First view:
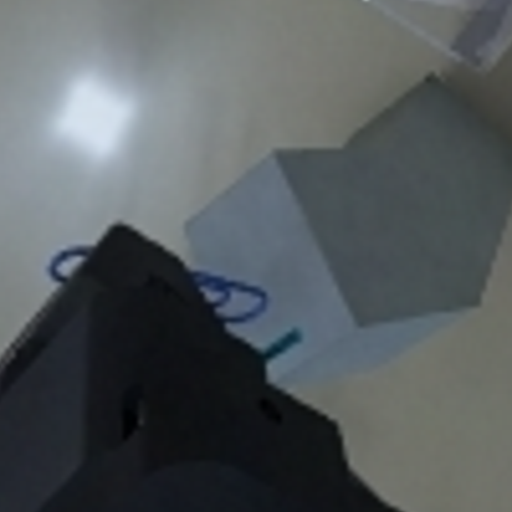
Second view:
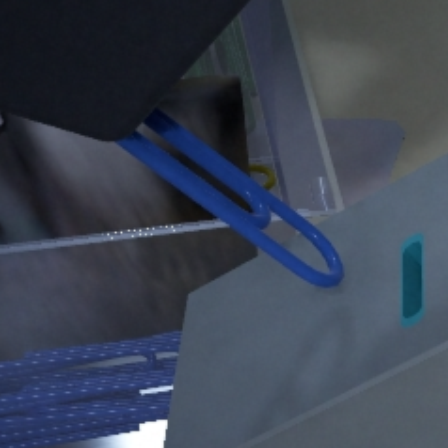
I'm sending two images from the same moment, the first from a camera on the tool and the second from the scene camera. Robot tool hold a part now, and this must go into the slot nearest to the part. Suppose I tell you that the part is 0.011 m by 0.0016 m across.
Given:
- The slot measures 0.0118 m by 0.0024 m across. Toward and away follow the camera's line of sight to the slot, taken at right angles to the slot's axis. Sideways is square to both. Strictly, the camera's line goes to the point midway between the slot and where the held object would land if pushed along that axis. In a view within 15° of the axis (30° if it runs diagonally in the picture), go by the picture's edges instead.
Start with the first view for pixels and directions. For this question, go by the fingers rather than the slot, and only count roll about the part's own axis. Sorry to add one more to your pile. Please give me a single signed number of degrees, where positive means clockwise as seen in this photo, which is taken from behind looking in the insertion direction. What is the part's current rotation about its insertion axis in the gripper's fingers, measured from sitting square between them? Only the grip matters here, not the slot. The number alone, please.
6

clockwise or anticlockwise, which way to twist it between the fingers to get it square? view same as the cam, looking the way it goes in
anticlockwise

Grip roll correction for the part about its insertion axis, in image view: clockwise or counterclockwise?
counterclockwise

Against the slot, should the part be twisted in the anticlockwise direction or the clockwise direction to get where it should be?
clockwise

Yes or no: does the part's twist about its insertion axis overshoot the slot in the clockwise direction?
No

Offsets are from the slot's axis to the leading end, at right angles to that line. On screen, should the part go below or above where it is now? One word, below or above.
below

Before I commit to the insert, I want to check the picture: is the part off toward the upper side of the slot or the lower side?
It's off toward the upper side in the picture.

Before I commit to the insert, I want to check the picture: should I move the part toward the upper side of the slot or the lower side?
Move it toward the lower side in the picture.

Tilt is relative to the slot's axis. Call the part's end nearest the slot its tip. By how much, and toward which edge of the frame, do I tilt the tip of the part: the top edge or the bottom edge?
16° toward the top edge

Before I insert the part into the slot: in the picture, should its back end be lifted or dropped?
Dropped
